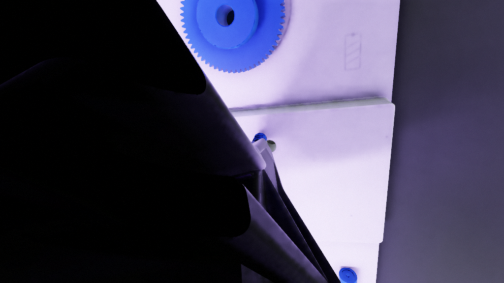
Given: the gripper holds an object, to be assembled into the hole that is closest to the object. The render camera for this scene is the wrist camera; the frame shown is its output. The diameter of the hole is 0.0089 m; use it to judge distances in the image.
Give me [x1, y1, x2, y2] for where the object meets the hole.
[200, 90, 300, 190]
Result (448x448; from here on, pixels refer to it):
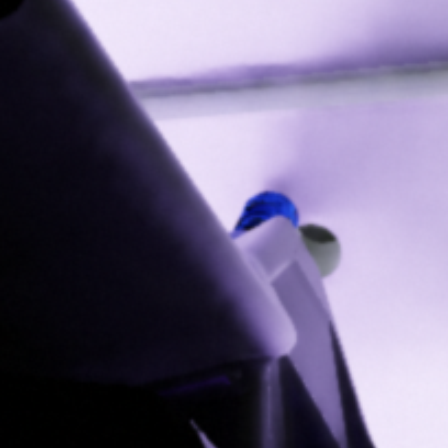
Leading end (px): [271, 216]
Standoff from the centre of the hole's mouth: 3.7 mm
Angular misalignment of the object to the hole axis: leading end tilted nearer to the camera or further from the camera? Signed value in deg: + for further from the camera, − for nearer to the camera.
0
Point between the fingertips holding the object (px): [236, 259]
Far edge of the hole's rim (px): [302, 277]
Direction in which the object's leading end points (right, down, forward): [0.19, -0.39, 0.90]
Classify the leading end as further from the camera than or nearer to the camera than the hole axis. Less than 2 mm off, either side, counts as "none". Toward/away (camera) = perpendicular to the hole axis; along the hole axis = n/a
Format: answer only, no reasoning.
Nearer
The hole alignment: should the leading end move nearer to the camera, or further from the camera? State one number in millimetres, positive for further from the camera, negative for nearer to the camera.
5.0
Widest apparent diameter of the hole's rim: 59 px
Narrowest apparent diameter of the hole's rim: 53 px
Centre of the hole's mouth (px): [311, 252]
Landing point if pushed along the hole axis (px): [274, 207]
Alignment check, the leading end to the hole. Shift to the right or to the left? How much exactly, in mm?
Right, 7.5 mm
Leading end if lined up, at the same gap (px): [308, 262]
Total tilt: 0°
